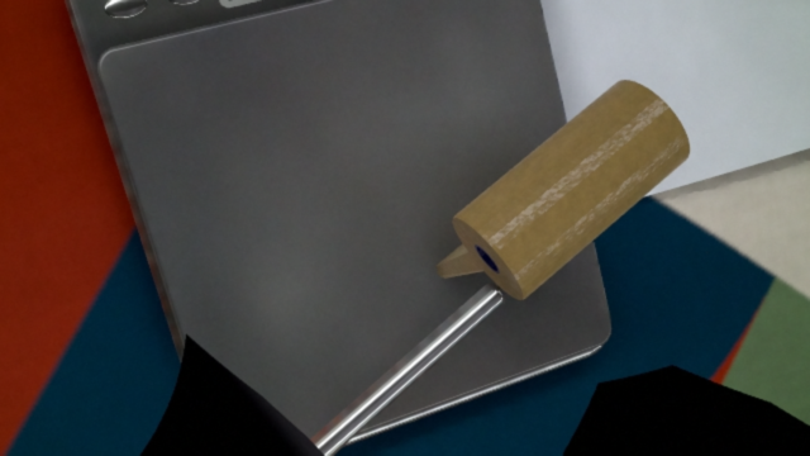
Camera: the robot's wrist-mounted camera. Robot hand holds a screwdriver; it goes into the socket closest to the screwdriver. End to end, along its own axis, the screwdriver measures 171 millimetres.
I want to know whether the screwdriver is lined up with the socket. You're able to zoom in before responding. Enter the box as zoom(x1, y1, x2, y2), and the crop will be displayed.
zoom(360, 210, 550, 400)
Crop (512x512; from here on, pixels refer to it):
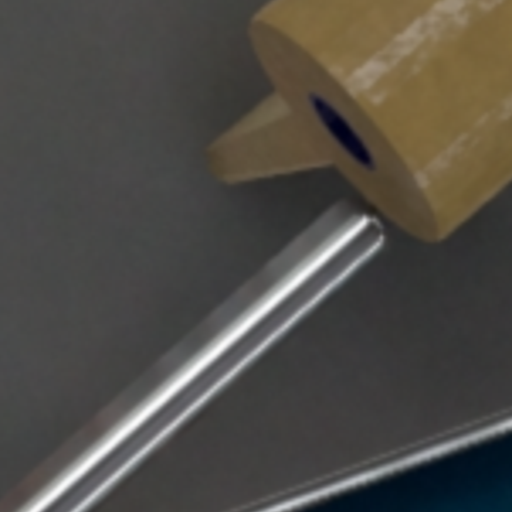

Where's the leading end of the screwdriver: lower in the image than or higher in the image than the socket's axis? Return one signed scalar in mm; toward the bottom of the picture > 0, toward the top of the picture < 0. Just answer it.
5.3

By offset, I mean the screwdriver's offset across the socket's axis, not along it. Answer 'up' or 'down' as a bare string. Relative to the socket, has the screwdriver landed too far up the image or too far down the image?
down

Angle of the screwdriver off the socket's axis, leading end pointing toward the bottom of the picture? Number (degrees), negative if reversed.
-1

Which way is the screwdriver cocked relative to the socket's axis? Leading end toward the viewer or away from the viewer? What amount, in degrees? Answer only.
0°

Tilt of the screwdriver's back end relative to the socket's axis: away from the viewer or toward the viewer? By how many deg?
0°

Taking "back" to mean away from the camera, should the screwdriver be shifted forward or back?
forward

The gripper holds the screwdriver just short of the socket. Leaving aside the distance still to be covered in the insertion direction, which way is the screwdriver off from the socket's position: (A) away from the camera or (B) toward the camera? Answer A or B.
A

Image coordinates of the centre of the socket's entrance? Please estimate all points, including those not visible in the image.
(341, 131)

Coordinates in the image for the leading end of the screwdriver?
(374, 215)

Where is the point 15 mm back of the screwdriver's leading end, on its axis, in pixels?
(198, 372)

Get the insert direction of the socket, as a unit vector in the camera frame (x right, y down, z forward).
[0.77, -0.63, 0.15]

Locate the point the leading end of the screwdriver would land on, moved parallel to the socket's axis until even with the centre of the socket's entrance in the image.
(392, 199)

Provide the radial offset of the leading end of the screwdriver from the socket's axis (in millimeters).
5.6
